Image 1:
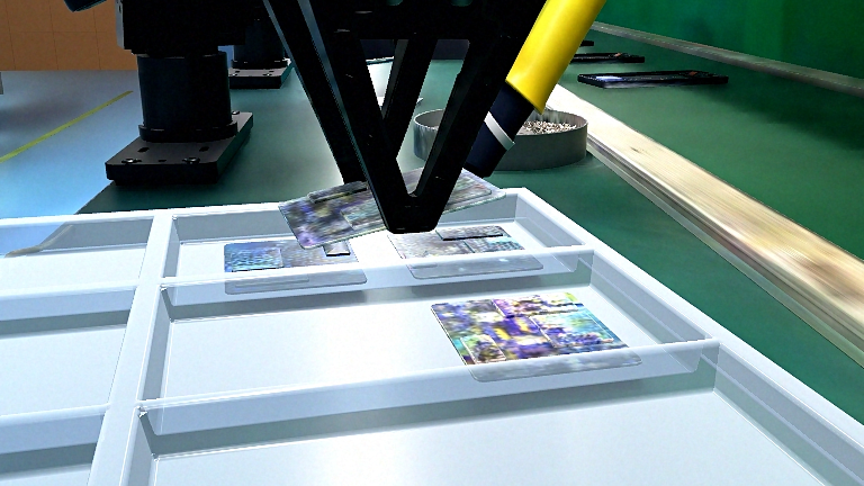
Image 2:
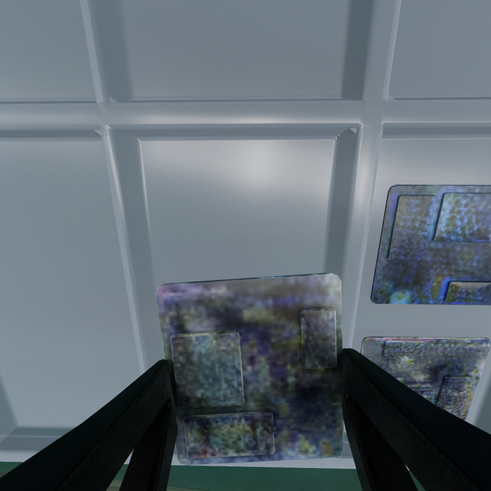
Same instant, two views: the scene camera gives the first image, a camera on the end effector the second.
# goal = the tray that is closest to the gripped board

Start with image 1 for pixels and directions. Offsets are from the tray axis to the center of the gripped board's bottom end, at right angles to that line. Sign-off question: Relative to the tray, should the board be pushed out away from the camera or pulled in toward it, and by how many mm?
In toward the camera, 5.7 mm
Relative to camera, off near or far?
Far
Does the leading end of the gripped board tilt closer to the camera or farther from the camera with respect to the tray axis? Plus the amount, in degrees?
farther, 1 degree
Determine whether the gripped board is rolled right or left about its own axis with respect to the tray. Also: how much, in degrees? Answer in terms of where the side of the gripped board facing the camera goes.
right, 4 degrees
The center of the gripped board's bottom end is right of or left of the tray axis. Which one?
left
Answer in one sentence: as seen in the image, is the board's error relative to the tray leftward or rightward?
Its error is leftward.
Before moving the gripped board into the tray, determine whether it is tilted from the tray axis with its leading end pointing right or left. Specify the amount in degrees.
right, 10 degrees
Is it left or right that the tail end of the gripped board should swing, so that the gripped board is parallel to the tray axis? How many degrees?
right, 10 degrees
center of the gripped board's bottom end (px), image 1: [385, 202]
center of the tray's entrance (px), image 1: [414, 308]
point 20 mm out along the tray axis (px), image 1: [414, 253]
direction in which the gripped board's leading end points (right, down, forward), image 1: [0.17, 0.93, 0.33]
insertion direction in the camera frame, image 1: [0.00, 0.95, 0.31]
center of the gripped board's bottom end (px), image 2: [254, 373]
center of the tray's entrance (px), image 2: [237, 328]
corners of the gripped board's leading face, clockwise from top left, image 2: [155, 283], [340, 271], [343, 454], [178, 463]
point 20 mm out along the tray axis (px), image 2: [235, 358]
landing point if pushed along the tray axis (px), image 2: [253, 313]
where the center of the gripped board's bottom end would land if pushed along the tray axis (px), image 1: [387, 302]
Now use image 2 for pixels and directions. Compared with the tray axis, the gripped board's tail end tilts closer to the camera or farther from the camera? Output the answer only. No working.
closer
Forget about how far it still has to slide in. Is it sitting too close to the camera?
Yes
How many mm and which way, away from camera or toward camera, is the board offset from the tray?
8.3 mm toward the camera.
